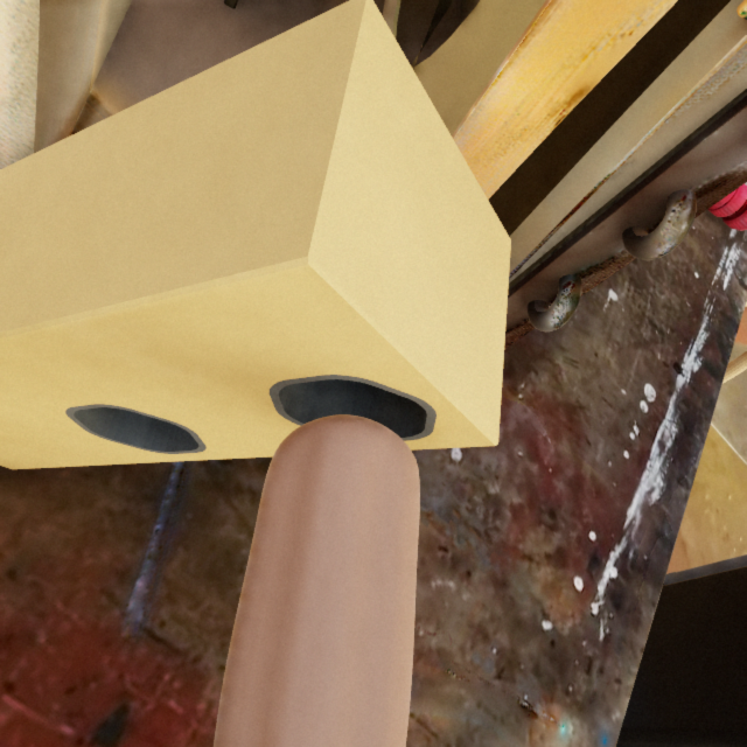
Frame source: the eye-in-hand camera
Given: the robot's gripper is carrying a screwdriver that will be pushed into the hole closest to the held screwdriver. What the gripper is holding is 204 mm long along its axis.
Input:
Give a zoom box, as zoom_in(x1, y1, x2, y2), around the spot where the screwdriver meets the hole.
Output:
zoom_in(140, 250, 600, 710)
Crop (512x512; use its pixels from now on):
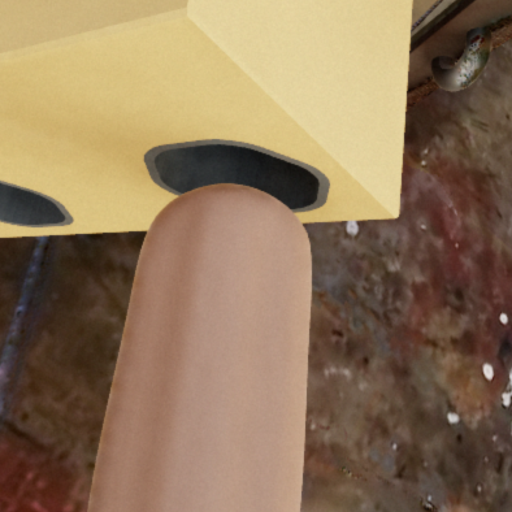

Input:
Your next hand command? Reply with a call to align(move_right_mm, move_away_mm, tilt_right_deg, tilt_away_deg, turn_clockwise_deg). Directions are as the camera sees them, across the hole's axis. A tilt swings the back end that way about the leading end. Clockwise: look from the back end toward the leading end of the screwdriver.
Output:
align(-0.3, 0.0, -2, 11, 0)

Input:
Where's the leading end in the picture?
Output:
(233, 208)

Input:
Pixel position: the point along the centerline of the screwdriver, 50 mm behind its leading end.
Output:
(199, 499)

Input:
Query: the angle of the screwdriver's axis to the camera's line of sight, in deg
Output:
60°

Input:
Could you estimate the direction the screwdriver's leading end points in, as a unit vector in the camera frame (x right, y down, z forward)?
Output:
[0.08, -0.81, 0.58]

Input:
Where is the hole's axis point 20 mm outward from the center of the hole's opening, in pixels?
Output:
(219, 282)

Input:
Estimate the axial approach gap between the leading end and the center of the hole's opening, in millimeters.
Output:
6 mm

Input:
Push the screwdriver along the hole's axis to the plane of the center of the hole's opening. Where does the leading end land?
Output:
(238, 181)
